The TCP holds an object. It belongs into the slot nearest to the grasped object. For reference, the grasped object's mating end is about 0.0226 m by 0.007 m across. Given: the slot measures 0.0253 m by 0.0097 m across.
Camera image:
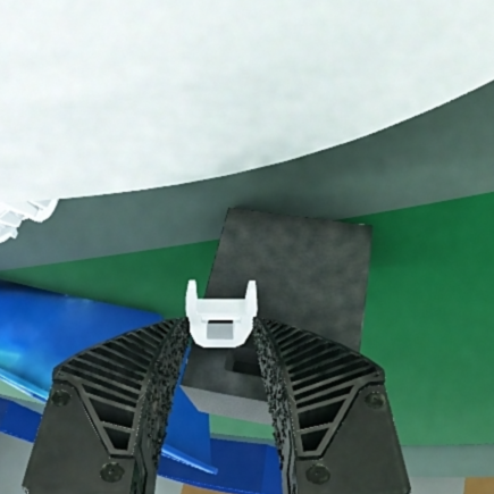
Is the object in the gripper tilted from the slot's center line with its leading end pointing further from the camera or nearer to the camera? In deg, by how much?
10° nearer

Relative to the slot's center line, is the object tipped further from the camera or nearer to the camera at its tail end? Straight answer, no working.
further

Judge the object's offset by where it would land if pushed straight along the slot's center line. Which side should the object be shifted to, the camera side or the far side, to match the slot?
The camera side, 12 mm.

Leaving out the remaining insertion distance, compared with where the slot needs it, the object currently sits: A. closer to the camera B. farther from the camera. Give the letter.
B

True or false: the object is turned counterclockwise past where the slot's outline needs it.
True

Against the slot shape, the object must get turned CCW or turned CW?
CW

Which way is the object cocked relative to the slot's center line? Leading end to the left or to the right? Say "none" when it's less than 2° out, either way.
left

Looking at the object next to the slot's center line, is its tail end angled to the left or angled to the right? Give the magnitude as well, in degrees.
12° right

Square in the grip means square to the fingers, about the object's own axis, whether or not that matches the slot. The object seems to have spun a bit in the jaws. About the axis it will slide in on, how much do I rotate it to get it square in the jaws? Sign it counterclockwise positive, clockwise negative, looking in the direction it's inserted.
-2°

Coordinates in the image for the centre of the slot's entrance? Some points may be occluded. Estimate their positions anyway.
(261, 363)

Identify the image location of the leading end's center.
(219, 340)

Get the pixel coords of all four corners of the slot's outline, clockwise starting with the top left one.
(229, 344), (299, 356), (294, 382), (223, 370)

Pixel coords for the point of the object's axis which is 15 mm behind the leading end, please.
(220, 315)

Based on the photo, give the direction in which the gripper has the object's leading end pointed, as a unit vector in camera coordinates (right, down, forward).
[-0.07, 0.76, 0.64]

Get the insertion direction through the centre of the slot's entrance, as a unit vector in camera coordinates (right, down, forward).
[0.08, 0.60, 0.80]

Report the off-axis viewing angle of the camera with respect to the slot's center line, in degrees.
18

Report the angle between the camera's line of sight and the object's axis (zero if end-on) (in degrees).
33

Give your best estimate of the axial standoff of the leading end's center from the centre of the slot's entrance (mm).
2

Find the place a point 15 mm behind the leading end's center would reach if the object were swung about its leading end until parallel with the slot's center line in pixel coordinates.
(213, 324)

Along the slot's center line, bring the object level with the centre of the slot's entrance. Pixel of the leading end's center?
(220, 341)
